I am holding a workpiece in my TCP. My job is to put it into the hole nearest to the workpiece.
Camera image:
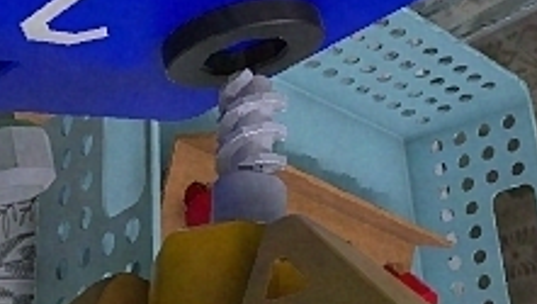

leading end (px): [253, 84]
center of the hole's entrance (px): [246, 57]
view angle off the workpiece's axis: 56 degrees
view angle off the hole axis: 71 degrees
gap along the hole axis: 3.3 mm
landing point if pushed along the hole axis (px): [248, 63]

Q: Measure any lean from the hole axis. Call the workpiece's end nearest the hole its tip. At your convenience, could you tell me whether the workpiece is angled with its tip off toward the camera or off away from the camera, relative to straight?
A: Away

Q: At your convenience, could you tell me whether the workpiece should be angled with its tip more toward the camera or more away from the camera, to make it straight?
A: Toward

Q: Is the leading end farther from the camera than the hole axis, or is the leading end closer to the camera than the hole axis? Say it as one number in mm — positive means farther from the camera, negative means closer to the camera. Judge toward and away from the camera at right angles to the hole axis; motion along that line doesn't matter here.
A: +3.0

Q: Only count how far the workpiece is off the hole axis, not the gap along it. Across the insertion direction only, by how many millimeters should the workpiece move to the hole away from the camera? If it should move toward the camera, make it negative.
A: -3.0 mm

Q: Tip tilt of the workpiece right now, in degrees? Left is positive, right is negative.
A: -14°
